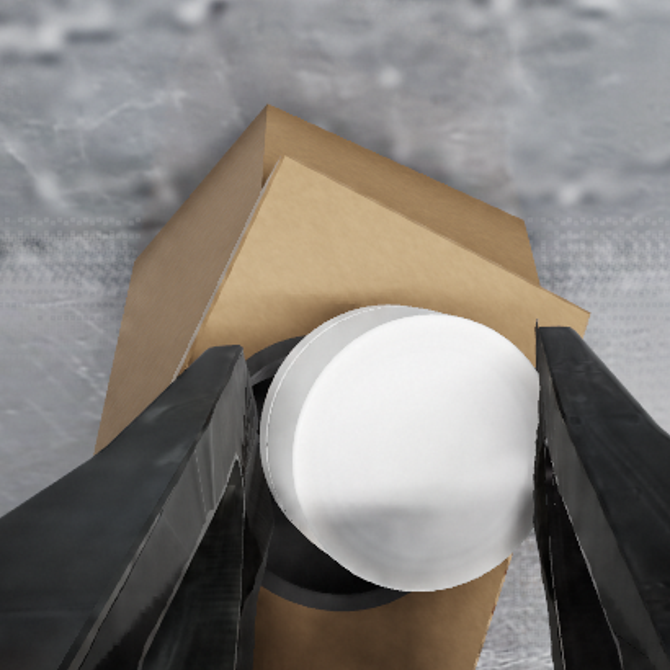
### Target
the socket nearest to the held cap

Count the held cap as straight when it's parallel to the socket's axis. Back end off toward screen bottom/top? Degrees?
Toward screen bottom, 23°
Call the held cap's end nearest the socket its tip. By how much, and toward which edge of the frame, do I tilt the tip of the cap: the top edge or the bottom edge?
23° toward the bottom edge
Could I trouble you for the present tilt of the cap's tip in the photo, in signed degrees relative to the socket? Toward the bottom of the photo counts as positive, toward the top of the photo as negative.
-23°
